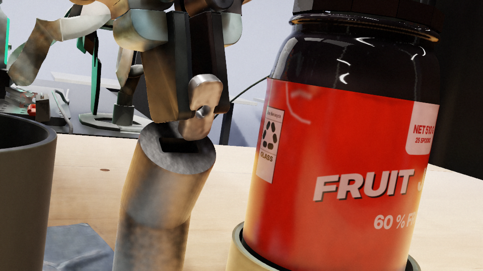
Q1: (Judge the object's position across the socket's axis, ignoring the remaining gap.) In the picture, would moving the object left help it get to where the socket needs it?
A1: Yes
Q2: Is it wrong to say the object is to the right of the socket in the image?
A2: No
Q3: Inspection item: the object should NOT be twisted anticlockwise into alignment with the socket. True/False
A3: True
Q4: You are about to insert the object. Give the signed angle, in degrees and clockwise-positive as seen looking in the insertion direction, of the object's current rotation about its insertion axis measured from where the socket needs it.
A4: -12.0°
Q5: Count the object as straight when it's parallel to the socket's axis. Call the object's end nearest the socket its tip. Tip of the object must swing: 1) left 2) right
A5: 1
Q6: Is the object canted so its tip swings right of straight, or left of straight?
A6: Right
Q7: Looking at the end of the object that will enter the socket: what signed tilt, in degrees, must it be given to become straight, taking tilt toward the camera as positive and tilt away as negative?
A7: -5.0°
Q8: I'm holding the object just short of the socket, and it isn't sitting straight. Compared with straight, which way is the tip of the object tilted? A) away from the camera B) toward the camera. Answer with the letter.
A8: B
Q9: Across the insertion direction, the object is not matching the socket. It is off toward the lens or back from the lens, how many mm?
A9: Back from the lens, 4.4 mm.
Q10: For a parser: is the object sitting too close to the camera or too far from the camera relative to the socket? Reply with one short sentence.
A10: It is too far from the camera.
